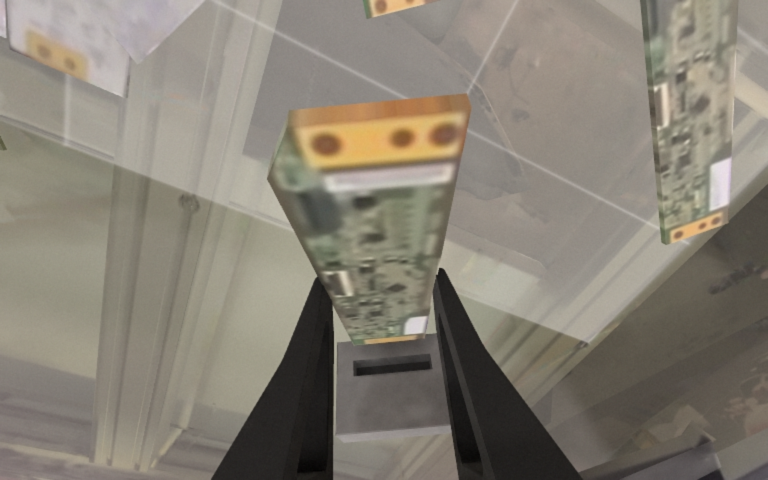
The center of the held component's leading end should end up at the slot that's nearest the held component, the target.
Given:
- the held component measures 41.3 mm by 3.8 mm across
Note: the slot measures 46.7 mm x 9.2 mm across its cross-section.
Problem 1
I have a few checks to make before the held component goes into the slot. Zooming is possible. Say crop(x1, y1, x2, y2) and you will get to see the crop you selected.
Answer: crop(230, 50, 610, 430)
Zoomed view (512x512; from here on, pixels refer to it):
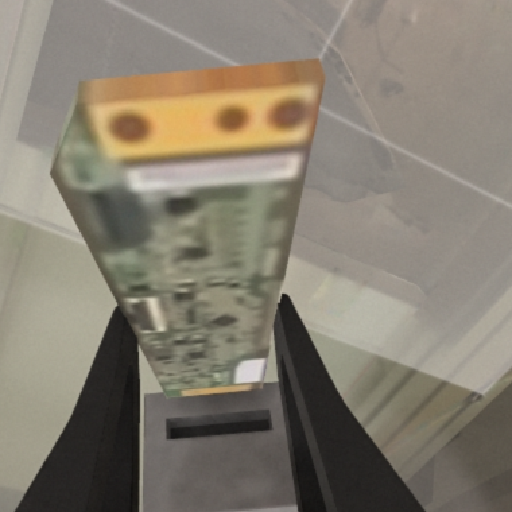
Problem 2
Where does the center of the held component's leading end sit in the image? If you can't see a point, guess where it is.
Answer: (213, 389)
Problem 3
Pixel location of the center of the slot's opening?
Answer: (218, 424)
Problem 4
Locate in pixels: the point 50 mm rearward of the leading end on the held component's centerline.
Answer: (208, 353)
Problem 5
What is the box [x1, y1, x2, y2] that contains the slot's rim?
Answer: [166, 409, 272, 439]
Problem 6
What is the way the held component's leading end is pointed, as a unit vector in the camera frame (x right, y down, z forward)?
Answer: [0.05, 0.50, 0.86]
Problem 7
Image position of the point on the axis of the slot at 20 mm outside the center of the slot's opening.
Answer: (216, 408)
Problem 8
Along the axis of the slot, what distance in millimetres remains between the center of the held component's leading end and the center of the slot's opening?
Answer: 13 mm
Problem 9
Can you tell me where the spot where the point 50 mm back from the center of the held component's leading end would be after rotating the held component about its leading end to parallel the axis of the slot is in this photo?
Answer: (205, 334)
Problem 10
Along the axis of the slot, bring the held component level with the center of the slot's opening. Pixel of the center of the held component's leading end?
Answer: (215, 400)
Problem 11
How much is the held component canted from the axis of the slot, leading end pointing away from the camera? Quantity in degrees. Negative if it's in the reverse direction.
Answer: 8
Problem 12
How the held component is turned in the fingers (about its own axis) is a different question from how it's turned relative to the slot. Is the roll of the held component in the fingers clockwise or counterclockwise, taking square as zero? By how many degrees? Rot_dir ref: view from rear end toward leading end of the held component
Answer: counterclockwise, 1°
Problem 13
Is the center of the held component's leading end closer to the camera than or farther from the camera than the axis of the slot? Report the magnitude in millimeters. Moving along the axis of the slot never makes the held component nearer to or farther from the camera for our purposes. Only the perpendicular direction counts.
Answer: farther, 11 mm
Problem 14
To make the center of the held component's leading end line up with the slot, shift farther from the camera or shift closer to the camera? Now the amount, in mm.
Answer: closer, 11 mm
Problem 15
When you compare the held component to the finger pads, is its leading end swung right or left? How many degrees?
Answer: 0°
